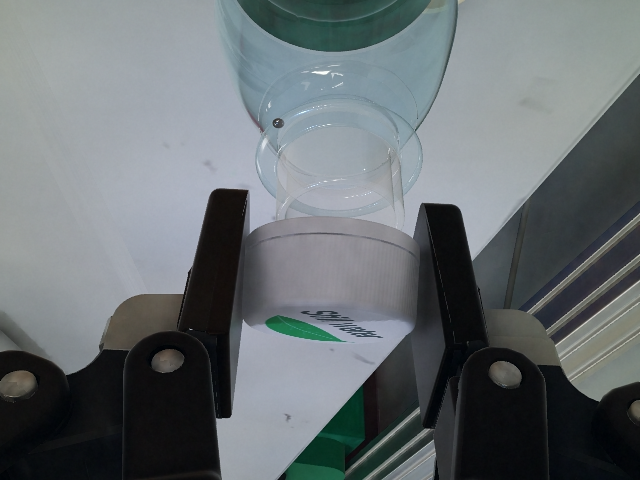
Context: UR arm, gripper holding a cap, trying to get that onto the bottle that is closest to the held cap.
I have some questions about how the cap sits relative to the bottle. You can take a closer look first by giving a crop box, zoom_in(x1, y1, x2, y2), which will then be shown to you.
zoom_in(220, 130, 490, 400)
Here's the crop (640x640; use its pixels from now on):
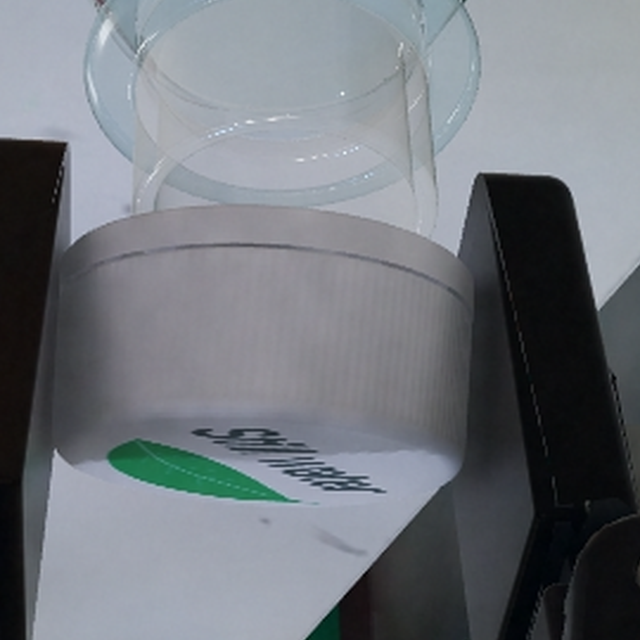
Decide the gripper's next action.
Swing the cap's tail end 3.6° right and 17.7° closer to the camera, pivoting on its leading end. Move the cap 2 mm right and 1 mm farther from the camera. Then guide it straight on.
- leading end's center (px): (266, 278)
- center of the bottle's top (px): (284, 221)
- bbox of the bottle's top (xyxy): [130, 118, 438, 311]
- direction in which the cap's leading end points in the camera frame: [0.05, -0.94, 0.33]
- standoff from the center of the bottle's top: 7 mm
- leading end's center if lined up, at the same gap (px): (286, 285)
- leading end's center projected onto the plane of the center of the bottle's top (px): (265, 214)
